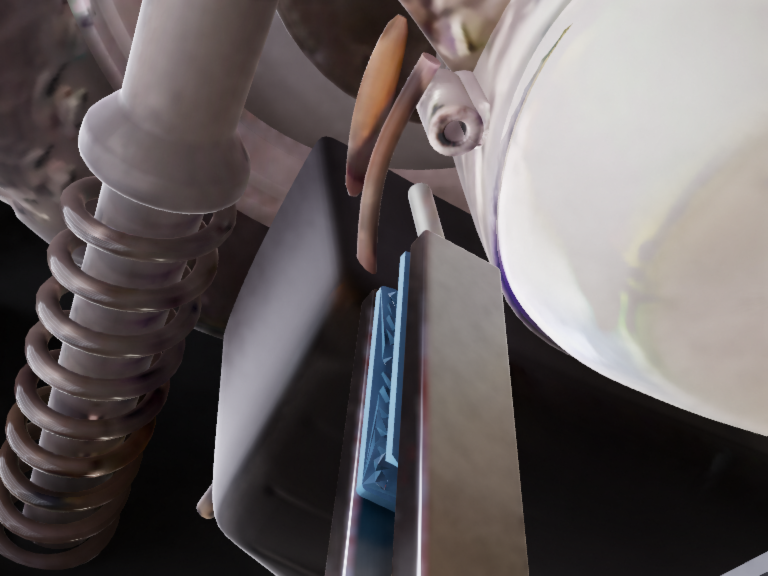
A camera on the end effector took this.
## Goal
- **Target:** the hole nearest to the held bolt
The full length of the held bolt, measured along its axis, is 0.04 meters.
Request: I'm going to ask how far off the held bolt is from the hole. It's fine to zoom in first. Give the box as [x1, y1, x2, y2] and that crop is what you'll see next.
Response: [340, 110, 500, 270]
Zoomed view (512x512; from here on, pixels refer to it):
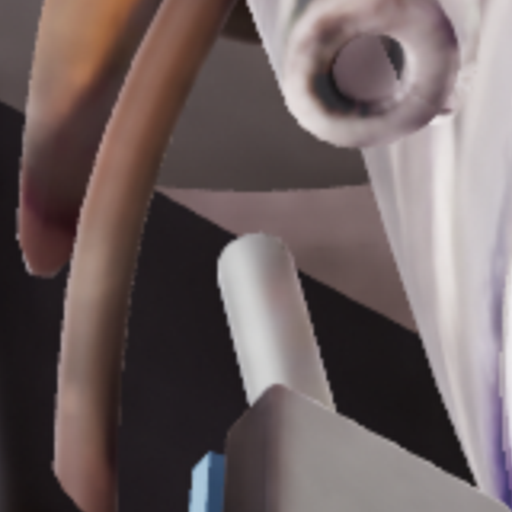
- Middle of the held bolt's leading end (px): [252, 259]
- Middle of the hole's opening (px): [372, 72]
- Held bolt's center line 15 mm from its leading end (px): [286, 385]
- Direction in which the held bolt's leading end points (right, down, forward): [-0.14, -0.71, 0.69]
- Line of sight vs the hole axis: 30°
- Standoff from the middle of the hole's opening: 16 mm
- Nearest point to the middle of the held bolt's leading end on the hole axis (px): [412, 168]
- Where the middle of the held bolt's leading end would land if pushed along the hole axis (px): [222, 159]
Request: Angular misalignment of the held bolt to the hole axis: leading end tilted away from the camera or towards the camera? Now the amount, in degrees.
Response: Towards, 7°
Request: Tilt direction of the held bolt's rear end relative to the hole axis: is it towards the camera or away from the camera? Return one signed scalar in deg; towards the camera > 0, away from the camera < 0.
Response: -7
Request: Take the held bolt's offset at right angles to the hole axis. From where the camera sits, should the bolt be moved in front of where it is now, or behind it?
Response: in front
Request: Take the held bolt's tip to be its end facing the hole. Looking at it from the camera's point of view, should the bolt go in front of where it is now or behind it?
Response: front
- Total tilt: 7°
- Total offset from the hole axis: 14 mm
